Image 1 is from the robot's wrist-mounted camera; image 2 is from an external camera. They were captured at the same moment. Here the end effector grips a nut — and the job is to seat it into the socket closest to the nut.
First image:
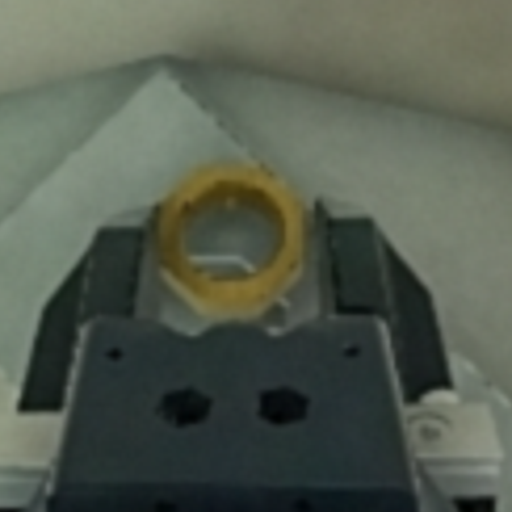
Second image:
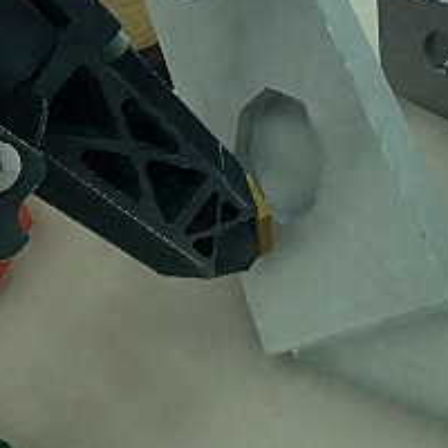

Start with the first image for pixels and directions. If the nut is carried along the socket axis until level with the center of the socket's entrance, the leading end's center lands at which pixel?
[231, 254]
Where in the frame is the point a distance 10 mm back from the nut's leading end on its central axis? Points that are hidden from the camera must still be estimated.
[230, 230]
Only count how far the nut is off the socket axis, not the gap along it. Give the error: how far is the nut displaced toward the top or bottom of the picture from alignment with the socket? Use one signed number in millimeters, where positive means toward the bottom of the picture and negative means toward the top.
-16.9 mm
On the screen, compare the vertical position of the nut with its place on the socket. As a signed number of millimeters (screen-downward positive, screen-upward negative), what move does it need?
+16.9 mm
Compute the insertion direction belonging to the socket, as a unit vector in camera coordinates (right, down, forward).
[-0.02, 0.15, 0.99]
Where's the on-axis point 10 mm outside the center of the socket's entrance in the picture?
[204, 335]
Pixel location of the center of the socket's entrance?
[205, 339]
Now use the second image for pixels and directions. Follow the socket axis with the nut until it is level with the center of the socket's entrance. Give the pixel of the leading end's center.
[253, 206]
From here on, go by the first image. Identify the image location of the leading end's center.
[231, 250]
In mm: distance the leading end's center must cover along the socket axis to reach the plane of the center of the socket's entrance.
4.7 mm
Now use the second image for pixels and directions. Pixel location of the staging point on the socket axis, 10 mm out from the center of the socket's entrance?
[243, 160]
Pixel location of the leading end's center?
[239, 209]
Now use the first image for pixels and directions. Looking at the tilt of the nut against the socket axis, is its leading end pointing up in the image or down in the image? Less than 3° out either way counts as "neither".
Down
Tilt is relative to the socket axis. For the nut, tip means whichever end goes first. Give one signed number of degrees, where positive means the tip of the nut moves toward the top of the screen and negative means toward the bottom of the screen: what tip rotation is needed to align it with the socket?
14
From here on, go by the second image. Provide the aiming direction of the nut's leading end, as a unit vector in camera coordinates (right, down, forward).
[0.77, -0.32, 0.55]
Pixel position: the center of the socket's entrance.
[274, 155]
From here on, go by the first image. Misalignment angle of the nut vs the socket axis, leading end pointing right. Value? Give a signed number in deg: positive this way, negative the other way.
2
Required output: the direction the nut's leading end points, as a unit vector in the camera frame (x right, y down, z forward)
[0.01, 0.39, 0.92]
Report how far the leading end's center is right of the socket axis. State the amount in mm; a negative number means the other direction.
5.1
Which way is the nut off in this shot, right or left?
It's off to the right.
